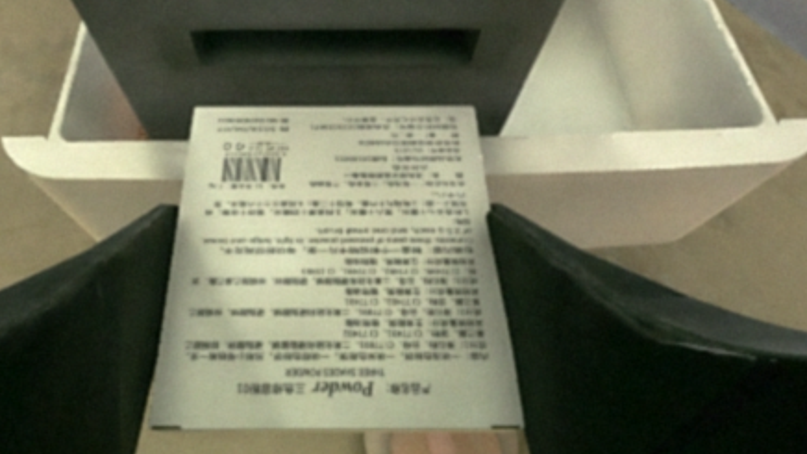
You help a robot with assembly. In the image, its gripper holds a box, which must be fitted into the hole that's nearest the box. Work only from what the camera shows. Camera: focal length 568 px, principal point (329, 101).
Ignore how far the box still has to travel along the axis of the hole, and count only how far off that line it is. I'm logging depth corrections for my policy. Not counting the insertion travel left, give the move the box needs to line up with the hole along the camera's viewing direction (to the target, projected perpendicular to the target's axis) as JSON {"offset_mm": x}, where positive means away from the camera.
{"offset_mm": -14.7}
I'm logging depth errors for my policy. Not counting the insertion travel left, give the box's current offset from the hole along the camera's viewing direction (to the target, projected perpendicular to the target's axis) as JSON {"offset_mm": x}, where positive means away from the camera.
{"offset_mm": 14.7}
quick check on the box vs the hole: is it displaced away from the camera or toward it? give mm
away from the camera, 14.7 mm
